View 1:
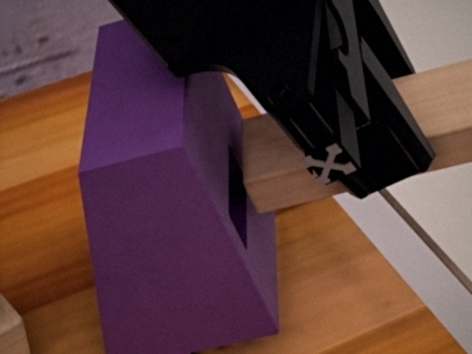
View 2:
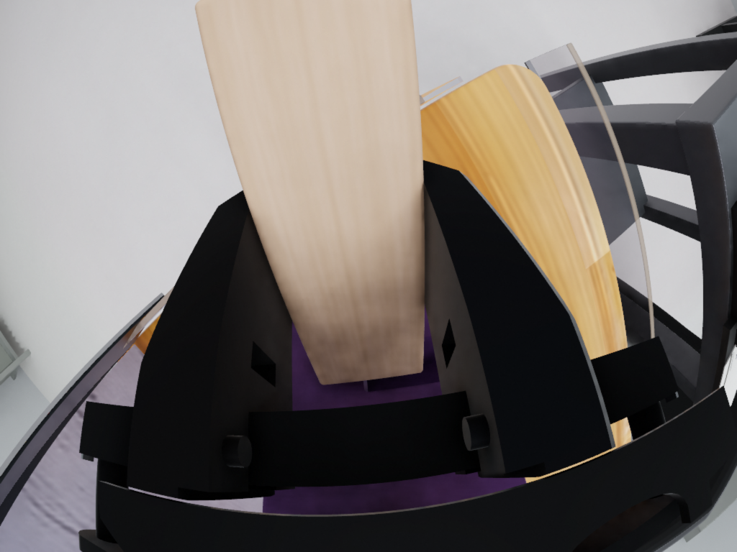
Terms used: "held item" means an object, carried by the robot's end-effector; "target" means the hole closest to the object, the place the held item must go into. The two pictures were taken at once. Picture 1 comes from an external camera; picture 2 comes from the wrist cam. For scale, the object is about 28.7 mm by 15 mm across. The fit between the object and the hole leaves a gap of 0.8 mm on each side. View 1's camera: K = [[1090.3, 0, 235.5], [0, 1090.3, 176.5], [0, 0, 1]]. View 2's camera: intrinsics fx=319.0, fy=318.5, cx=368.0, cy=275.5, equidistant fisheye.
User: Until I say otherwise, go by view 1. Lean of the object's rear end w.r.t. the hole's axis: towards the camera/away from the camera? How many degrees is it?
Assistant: 1 degree away

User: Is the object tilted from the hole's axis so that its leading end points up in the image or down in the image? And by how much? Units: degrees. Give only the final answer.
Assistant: 0 degrees

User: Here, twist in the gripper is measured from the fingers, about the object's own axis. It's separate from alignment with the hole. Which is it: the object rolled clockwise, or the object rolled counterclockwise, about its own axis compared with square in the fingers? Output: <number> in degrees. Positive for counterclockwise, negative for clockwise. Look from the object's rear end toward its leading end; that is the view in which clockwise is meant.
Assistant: 1

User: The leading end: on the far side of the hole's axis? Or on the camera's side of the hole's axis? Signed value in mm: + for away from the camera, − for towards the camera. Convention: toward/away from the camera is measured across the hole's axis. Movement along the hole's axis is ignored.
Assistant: 9.6

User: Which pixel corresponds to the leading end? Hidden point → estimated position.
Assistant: (248, 166)

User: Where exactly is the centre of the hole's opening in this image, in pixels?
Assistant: (237, 196)

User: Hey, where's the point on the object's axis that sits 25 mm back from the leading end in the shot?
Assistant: (327, 146)

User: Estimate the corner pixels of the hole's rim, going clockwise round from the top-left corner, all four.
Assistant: (228, 143), (246, 180), (247, 252), (228, 215)

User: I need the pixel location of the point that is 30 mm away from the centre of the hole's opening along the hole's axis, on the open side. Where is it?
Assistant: (334, 173)

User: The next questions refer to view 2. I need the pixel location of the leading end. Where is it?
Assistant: (369, 359)

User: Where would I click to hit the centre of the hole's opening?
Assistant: (413, 361)

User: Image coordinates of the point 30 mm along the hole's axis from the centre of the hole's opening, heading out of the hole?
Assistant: (413, 287)

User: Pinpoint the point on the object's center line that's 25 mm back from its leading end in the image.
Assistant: (357, 298)

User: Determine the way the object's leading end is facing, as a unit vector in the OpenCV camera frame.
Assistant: [0.11, 0.75, 0.65]

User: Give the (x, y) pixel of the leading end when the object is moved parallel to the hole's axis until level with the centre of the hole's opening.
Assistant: (370, 365)

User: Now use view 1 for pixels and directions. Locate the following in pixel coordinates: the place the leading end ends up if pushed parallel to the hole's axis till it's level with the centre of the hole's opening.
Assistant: (238, 168)
